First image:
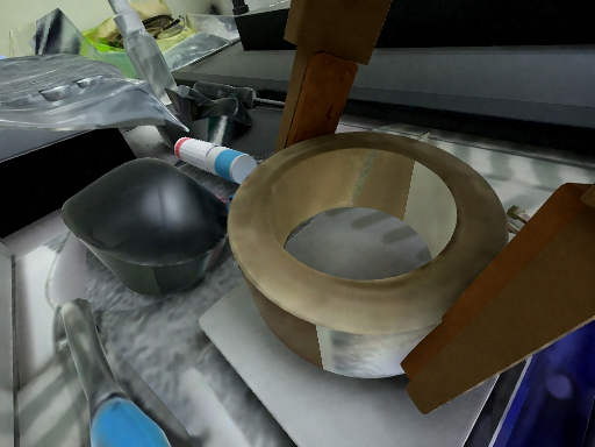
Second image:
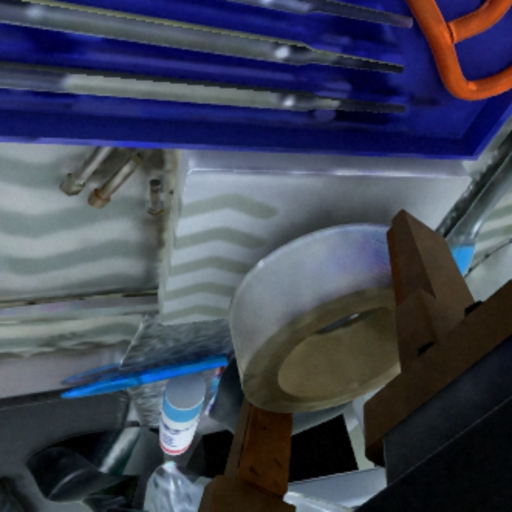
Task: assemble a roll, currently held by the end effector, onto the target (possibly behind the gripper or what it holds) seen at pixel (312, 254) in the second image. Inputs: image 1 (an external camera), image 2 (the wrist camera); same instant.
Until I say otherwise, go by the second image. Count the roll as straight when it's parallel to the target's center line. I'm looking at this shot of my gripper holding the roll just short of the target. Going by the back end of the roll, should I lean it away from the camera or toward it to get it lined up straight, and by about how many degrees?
Away from the camera, 7.1°

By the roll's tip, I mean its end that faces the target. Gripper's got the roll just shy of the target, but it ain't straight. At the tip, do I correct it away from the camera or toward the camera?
Toward

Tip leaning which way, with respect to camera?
Away from the camera.

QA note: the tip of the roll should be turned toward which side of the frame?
Right

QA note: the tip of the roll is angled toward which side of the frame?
Left

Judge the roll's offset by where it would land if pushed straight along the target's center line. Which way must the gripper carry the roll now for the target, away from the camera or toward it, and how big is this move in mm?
Toward the camera, 2.6 mm.

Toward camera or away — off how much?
2.6 mm away from the camera.

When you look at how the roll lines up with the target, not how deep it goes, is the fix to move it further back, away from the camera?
No
